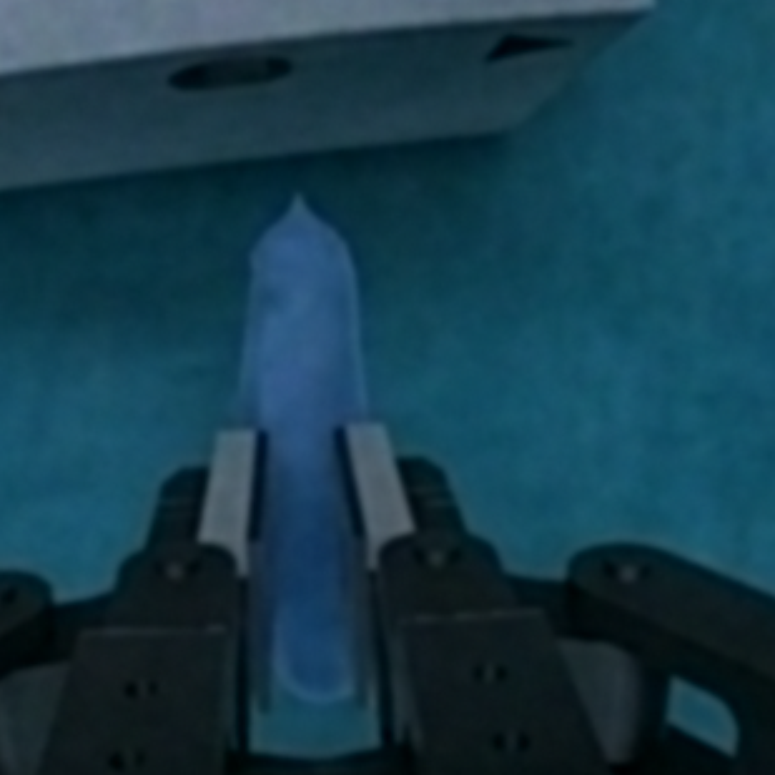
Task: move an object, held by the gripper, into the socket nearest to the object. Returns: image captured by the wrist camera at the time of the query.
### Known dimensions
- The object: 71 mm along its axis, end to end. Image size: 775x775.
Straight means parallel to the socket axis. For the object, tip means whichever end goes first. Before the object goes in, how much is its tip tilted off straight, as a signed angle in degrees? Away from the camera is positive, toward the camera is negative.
+9°
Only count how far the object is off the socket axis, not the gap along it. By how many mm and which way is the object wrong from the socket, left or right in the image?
7 mm right
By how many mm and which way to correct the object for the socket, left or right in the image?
7 mm left
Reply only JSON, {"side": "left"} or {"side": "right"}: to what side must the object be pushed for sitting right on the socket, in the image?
{"side": "left"}
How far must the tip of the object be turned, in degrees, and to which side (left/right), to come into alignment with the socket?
6 degrees, left
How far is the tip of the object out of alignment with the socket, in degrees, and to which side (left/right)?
6 degrees, right
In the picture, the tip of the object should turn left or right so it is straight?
left
